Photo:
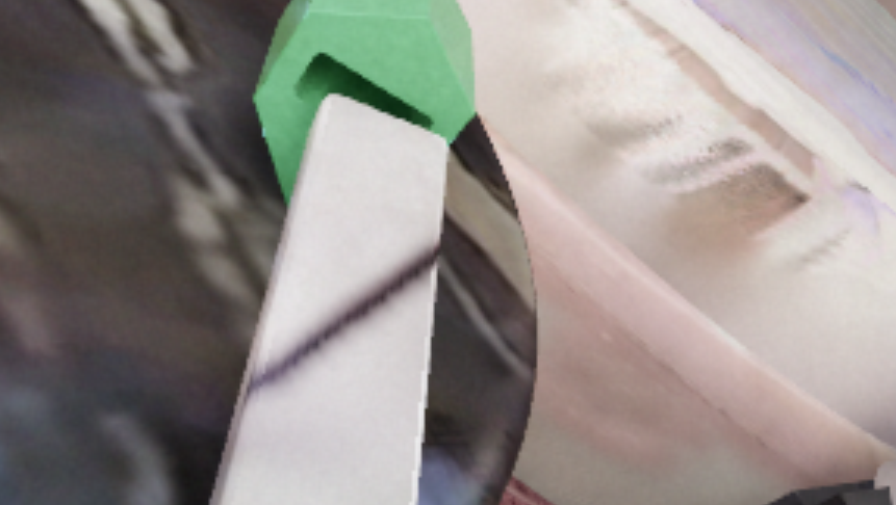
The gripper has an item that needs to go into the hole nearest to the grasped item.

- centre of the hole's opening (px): [363, 107]
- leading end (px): [380, 130]
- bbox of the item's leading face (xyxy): [317, 92, 444, 166]
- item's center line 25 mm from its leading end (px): [369, 190]
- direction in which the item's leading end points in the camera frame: [0.16, -0.73, 0.67]
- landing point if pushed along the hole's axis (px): [381, 122]
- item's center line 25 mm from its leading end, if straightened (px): [374, 182]
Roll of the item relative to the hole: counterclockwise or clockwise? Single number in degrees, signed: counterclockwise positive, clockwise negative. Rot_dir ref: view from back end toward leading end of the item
10
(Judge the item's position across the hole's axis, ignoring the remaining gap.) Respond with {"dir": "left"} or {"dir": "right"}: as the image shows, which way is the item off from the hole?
{"dir": "right"}
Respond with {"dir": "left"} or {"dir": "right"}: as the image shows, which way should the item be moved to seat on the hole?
{"dir": "left"}
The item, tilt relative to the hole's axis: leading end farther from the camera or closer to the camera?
closer
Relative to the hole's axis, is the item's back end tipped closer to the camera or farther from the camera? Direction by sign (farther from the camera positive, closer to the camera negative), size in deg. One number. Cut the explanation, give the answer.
6
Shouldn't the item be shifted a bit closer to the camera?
Yes
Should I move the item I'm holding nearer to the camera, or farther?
I should move it nearer.
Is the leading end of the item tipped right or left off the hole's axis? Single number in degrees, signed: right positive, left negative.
2
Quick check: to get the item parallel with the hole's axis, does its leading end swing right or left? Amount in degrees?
2 deg left
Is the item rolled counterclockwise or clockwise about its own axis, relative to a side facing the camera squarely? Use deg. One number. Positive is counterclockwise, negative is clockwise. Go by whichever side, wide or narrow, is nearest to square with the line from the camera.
-15
